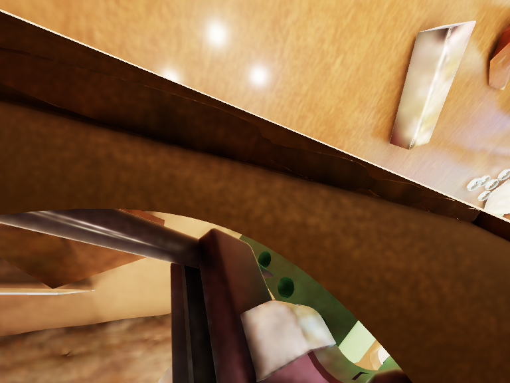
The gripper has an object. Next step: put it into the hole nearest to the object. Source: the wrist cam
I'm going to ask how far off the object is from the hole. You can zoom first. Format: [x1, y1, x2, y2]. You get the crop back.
[220, 230, 320, 330]
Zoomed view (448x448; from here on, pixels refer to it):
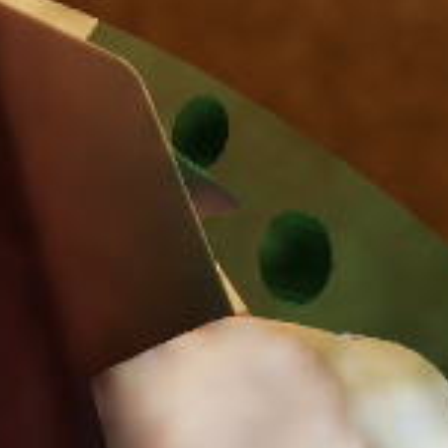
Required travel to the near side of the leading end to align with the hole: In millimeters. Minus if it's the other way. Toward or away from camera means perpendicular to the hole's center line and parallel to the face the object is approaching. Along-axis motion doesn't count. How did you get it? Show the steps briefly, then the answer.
Leading end at (233, 204), hole at (294, 256)
Gap along the axis ≈ 9.0 mm
Pushed straight in, it lands at (281, 219)
Its miss has a component of 19.8 px to the far side
Scale that way ≈ 7.35 px/mm
Offset = 19.8 / 7.35 = 2.7 mm
Final answer: 2.7
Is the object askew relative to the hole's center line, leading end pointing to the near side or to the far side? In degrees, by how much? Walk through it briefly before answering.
If it were straight, the object would be seen about 39° from end-on
It's seen about 32° from end-on
Its back end leans 39 - 32 = 7° to the near side, so its leading end points to the far side
Final answer: 7° to the far side
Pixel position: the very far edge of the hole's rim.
(259, 245)
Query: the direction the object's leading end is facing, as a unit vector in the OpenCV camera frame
[0.58, 0.46, 0.68]
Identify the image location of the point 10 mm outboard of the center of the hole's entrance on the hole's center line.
(239, 241)
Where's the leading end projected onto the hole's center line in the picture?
(245, 243)
